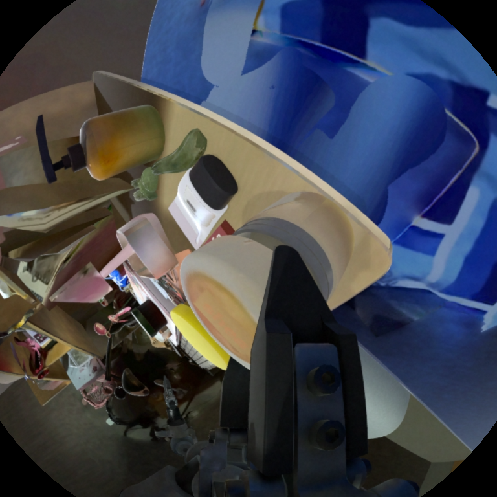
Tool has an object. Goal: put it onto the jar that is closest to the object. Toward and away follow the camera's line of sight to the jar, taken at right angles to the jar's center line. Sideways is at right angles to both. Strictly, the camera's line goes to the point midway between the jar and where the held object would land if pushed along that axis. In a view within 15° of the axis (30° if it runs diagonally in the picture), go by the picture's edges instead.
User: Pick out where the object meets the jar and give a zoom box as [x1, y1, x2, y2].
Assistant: [120, 150, 390, 420]
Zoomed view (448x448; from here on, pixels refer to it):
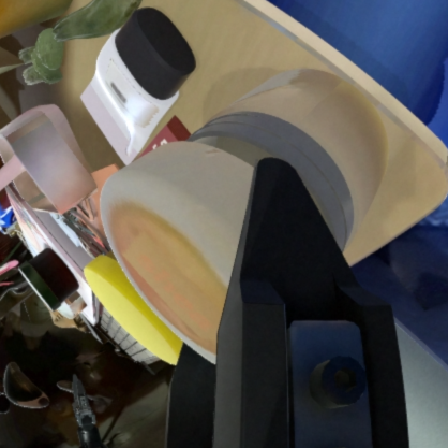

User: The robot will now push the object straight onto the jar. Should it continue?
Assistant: Not yet. Tilt the object's rear end 3° right, pivoting on its leading end. Shift the object 3.5 mm left and 6.3 mm farther from the camera. Then slide it straight on.

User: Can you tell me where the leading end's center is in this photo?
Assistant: [225, 258]

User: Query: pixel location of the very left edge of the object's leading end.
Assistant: [141, 170]

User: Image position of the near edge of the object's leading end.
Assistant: [288, 193]

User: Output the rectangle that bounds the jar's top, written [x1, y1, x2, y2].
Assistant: [171, 131, 335, 290]

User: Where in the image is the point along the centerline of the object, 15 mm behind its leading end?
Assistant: [187, 294]

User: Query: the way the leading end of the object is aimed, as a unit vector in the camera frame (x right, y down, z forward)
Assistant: [0.65, -0.46, 0.61]

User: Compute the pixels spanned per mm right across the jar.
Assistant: 3.2

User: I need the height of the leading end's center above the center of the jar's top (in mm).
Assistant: 17.8 mm

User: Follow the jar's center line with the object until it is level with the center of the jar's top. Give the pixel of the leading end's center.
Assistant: [261, 219]

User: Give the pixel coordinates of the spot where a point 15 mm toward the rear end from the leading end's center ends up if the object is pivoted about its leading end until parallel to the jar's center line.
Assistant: [189, 296]

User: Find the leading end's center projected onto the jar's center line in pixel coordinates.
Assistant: [209, 257]
